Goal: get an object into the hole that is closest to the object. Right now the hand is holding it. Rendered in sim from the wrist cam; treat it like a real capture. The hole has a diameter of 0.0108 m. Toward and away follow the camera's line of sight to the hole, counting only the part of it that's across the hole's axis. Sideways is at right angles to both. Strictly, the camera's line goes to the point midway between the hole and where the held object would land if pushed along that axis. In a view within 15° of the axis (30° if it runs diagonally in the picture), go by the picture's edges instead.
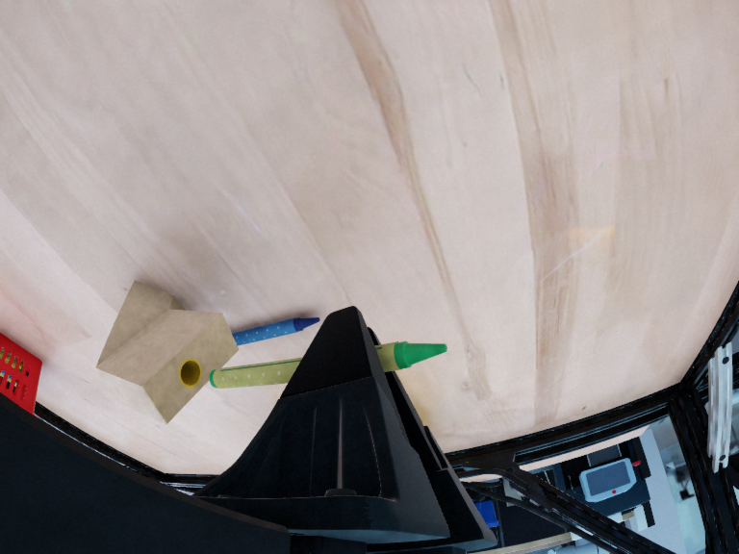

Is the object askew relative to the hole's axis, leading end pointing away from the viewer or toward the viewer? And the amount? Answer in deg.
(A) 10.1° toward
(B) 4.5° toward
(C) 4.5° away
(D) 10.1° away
C
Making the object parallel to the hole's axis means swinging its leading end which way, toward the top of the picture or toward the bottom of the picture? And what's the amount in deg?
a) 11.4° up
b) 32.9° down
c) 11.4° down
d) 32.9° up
a
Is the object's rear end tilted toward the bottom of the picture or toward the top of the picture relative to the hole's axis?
Up
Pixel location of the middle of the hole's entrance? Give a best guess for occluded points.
(190, 373)
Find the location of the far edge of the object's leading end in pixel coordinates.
(223, 380)
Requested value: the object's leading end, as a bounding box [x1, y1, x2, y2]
[208, 369, 223, 388]
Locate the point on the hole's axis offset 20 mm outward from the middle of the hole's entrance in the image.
(221, 380)
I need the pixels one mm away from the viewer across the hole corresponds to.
1.8
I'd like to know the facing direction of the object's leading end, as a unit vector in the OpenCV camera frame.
[-0.88, 0.23, 0.41]
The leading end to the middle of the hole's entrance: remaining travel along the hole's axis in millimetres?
16.5 mm
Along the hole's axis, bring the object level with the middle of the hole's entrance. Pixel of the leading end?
(190, 372)
